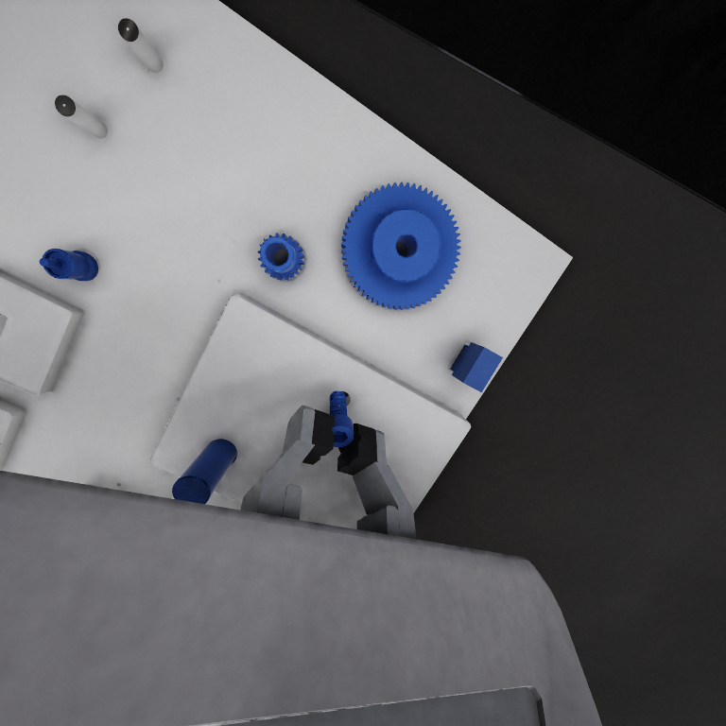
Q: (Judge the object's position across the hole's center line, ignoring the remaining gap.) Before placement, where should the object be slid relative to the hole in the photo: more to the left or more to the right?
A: It should be slid more to the right.

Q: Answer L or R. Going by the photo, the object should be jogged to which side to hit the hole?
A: R

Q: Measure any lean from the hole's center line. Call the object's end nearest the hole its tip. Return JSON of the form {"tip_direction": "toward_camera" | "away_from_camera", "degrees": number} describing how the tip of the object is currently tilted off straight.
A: {"tip_direction": "toward_camera", "degrees": 20}

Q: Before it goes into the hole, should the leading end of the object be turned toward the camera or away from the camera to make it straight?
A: away

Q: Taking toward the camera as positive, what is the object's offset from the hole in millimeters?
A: 5.3 mm
